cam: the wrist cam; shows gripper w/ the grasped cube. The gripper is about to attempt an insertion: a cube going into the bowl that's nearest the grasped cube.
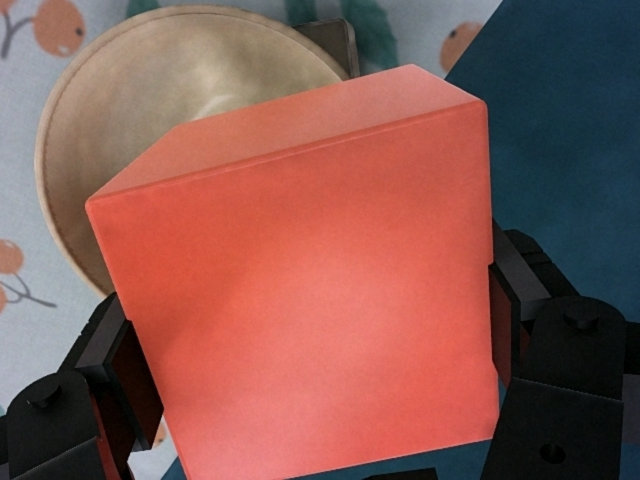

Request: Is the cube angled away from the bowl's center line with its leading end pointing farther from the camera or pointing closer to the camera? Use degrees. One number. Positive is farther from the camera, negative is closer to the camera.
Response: 1
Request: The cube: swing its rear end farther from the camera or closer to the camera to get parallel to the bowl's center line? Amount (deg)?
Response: 1° farther
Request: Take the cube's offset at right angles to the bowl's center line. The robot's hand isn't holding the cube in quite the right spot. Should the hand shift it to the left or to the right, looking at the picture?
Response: It should shift it to the left.
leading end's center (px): (314, 213)
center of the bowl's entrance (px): (216, 199)
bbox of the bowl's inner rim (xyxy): [41, 14, 384, 341]
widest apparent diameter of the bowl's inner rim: 349 px
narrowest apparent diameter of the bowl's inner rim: 317 px
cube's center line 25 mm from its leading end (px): (314, 245)
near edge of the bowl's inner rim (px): (258, 22)
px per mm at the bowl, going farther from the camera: 2.8
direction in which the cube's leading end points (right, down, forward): [-0.01, -0.40, 0.91]
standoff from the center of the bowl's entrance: 9.8 mm
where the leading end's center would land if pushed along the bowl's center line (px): (314, 202)
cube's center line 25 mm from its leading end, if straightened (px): (313, 247)
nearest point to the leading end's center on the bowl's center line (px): (210, 210)
